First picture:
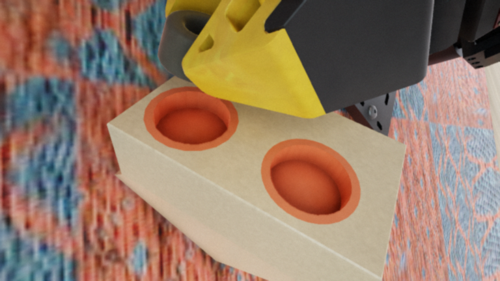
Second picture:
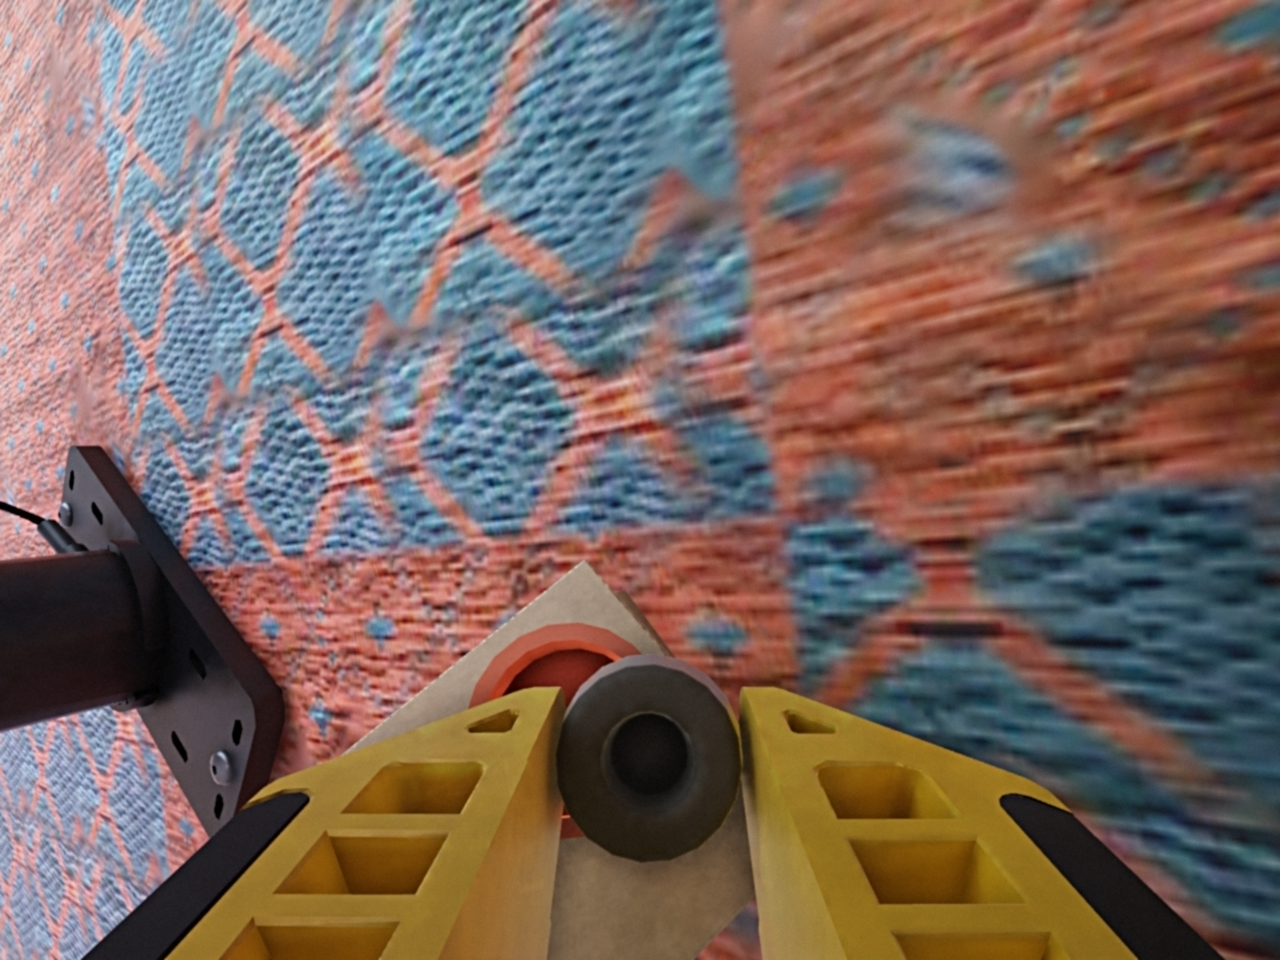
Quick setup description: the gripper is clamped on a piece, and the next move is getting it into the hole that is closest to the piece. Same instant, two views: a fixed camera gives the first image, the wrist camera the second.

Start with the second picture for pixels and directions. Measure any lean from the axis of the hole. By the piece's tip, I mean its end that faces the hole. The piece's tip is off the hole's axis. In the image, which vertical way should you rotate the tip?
Down
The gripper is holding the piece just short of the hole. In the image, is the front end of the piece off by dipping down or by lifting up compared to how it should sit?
up
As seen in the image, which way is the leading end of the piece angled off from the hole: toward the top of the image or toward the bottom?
top
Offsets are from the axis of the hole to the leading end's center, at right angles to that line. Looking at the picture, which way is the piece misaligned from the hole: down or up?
Down
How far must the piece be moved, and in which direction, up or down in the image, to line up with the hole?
3.8 mm up
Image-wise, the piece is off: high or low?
Low
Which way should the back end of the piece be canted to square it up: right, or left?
It should be canted right.
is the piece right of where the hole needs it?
yes
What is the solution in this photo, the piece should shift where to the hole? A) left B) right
A
